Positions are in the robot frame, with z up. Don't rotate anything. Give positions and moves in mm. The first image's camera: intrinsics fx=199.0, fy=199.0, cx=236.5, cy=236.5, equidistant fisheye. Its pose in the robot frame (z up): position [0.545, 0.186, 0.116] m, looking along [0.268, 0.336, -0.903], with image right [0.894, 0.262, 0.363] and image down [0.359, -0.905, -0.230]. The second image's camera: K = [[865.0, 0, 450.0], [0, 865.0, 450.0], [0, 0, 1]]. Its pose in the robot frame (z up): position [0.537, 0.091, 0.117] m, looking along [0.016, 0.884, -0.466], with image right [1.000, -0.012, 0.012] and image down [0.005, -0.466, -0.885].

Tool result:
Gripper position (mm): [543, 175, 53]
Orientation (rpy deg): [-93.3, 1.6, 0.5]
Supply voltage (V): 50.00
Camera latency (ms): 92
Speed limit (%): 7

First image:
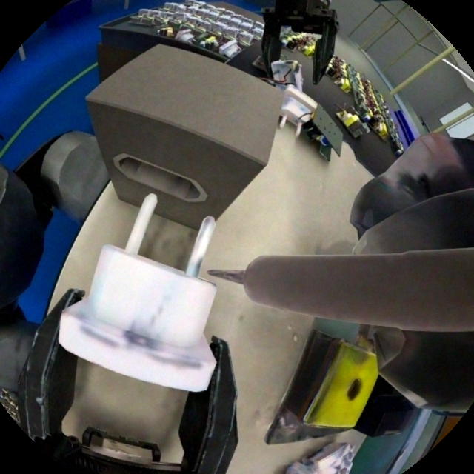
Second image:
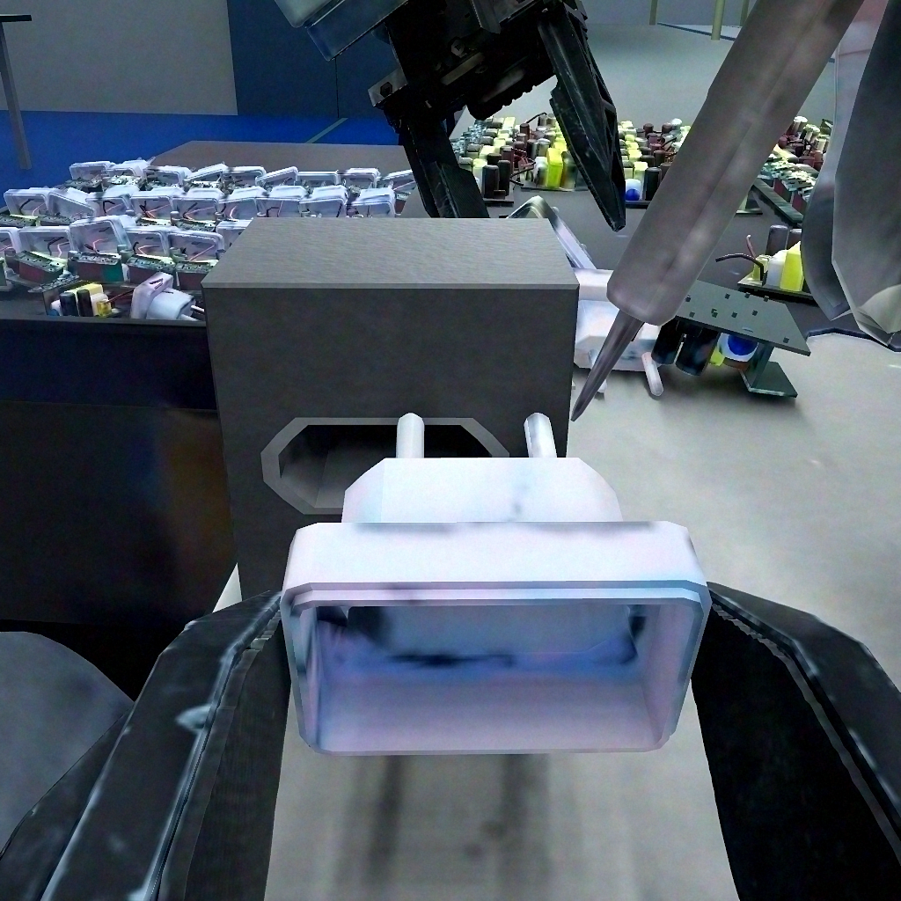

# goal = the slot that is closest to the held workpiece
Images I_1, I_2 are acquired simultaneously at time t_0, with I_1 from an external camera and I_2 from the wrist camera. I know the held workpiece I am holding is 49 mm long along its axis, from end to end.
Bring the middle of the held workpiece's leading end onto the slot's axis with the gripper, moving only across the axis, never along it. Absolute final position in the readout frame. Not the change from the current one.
[529, 175, 37]
